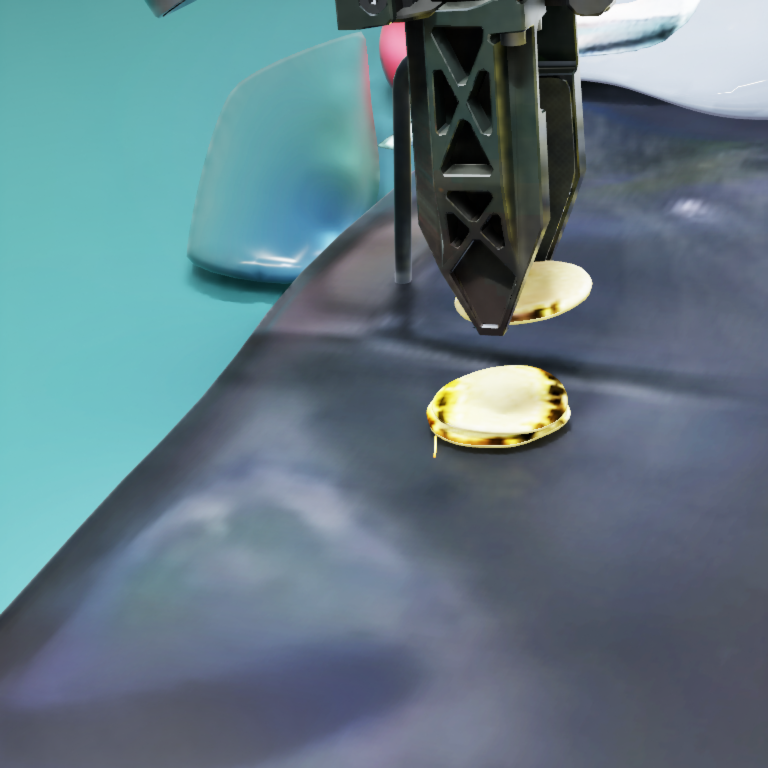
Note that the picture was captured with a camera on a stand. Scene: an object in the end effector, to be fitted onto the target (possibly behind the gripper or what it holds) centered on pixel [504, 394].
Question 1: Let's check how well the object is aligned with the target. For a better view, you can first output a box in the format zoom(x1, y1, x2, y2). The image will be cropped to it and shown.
zoom(310, 170, 670, 530)
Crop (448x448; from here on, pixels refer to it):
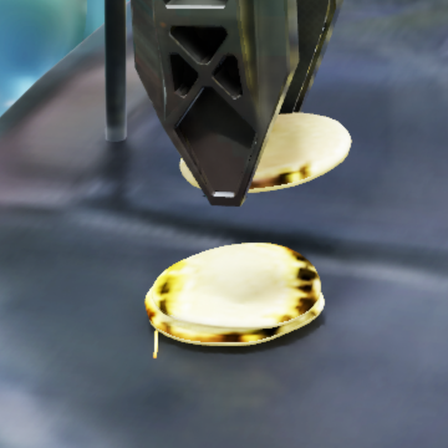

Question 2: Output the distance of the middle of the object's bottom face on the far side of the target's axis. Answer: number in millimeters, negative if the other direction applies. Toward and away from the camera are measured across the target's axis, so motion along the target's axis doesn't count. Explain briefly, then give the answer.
Bottom at (266, 160), target at (241, 279)
Gap along the axis ≈ 25.5 mm
Pushed straight on, it lands at (272, 280)
Its miss has a component of 2.9 px towards the camera
Scale that way ≈ 2.3 px/mm
Offset = 2.9 / 2.3 = 1.3 mm
Answer: -1.3

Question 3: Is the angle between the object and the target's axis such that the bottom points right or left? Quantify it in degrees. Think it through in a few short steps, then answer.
Bottom at (266, 160)
10 mm back along its center line: (258, 112)
If it were straight, that would be at (264, 112)
The difference has a component of 6.3 px left
At about 5.33 px/mm, that's 6.3 / 5.33 = 1.2 mm
Its upper end leans asin(1.2 / 10) = 7° that way, so its bottom points right
Answer: Right, 7°

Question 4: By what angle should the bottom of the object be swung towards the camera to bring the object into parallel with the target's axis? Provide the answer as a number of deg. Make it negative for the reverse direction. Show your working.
Bottom at (266, 160)
10 mm back along its center line: (258, 112)
If it were straight, that would be at (264, 112)
The difference has a component of 0.4 px away from the camera
At about 2.09 px/mm, that's 0.4 / 2.09 = 0.2 mm
Its upper end leans asin(0.2 / 10) = 1° that way, so its bottom points towards the camera
Answer: -1
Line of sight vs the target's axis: 64°
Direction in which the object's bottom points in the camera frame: [0.19, 0.89, 0.41]
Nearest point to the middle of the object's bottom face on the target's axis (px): (235, 159)
